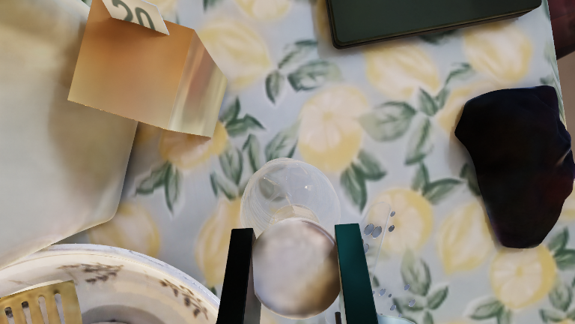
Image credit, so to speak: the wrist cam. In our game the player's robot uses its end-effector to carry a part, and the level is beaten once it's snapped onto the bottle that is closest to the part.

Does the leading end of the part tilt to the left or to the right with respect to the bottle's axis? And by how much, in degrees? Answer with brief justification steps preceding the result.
Leading end at (298, 260)
10 mm back along its center line: (296, 266)
If it were straight, that would be at (300, 272)
The difference has a component of 3.0 px to the left
At about 3.34 px/mm, that's 3.0 / 3.34 = 0.9 mm
Its rear end leans asin(0.9 / 10) = 5° that way, so its leading end points to the right
=> right, 5°
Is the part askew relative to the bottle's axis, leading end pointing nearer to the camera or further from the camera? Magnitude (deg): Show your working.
Leading end at (298, 260)
10 mm back along its center line: (296, 266)
If it were straight, that would be at (300, 272)
The difference has a component of 6.3 px nearer to the camera
At about 3.28 px/mm, that's 6.3 / 3.28 = 1.9 mm
Its rear end leans asin(1.9 / 10) = 11° that way, so its leading end points further from the camera
=> further, 11°
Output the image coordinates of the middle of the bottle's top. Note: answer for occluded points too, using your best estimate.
(296, 236)
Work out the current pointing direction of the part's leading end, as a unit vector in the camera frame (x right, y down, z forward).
[0.09, 0.12, 0.99]
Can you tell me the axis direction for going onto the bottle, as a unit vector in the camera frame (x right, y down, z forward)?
[-0.04, -0.04, 1.00]
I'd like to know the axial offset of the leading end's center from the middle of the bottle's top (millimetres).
29.2 mm
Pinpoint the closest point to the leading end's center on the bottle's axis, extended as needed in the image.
(302, 261)
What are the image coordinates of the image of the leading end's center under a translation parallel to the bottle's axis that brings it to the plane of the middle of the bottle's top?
(292, 235)
